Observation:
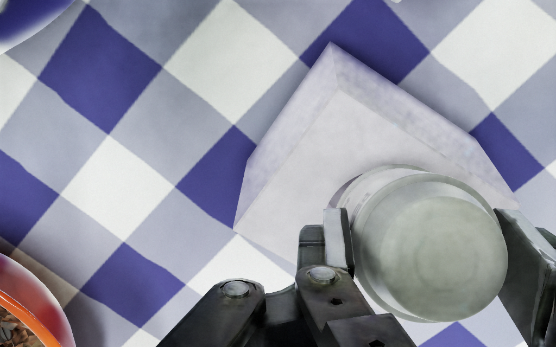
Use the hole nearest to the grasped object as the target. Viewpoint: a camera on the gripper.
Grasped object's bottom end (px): (397, 228)
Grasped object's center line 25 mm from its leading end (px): (410, 237)
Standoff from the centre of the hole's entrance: 1.26 cm
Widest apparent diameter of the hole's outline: 128 px
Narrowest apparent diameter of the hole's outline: 107 px
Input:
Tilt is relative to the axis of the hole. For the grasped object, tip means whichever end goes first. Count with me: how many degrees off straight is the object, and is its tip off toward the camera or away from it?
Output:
26 degrees, away from the camera.
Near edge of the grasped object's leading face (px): (377, 167)
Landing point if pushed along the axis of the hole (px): (392, 210)
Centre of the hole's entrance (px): (386, 224)
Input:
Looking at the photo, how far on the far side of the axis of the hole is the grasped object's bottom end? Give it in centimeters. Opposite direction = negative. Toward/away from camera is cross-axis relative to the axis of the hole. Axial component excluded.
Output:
-0.55
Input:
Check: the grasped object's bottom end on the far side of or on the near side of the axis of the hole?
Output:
Near side
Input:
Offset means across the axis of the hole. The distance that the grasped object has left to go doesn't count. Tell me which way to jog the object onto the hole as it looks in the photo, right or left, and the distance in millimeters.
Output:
Left, 3.6 millimeters
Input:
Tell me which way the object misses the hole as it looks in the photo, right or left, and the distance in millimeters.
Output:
Right, 3.6 millimeters
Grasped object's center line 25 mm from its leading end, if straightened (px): (409, 272)
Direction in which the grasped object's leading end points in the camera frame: [0.06, 0.00, 1.00]
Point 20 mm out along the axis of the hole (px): (393, 255)
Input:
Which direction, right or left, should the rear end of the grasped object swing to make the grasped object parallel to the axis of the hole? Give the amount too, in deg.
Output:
6° left
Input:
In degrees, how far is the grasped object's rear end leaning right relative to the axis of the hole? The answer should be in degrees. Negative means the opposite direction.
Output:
6
